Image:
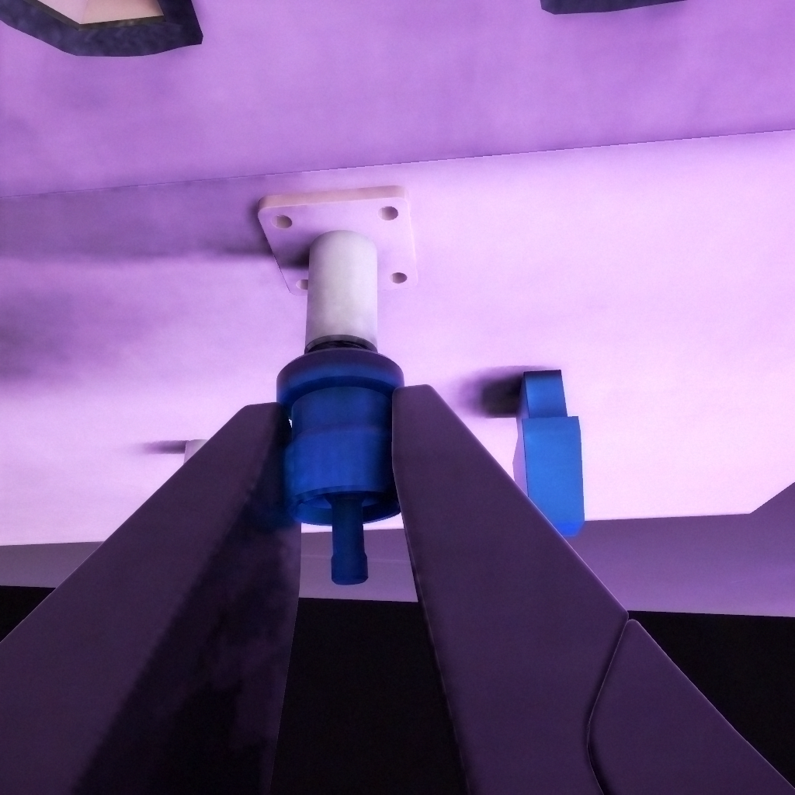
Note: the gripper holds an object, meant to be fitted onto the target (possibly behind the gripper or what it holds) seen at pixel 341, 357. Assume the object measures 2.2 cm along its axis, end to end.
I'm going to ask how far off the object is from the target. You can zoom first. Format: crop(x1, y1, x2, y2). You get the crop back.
crop(130, 220, 530, 620)
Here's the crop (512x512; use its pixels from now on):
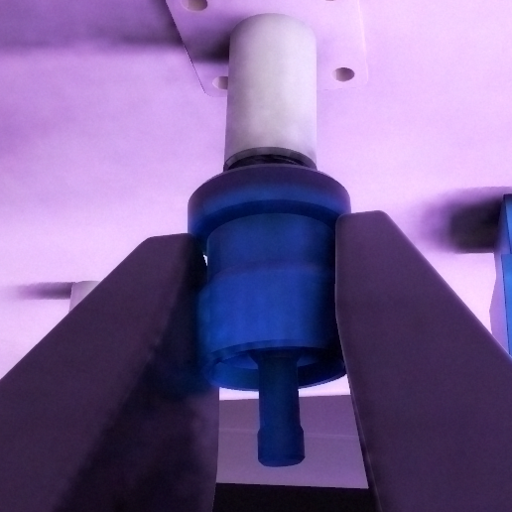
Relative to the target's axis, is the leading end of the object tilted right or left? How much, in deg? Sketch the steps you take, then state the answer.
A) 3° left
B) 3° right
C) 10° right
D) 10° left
Leading end at (269, 202)
20 mm back along its center line: (280, 438)
If it were straight, that would be at (264, 438)
The difference has a component of 16.3 px right
At about 13.4 px/mm, that's 16.3 / 13.4 = 1.2 mm
Its rear end leans asin(1.2 / 20) = 3° that way, so its leading end points left
So: A
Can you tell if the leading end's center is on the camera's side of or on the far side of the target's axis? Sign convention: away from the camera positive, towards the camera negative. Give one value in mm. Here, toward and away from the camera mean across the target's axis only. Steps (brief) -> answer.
Leading end at (269, 202), target at (270, 176)
Gap along the axis ≈ 3.5 mm
Pushed straight on, it lands at (270, 166)
Its miss has a component of 10.3 px towards the camera
Scale that way ≈ 5.63 px/mm
Offset = 10.3 / 5.63 = 1.8 mm
So: -1.8
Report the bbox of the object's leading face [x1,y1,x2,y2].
[187, 160, 349, 237]
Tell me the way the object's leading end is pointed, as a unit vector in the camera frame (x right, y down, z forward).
[-0.08, -0.90, 0.44]
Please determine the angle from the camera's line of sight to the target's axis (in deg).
61°
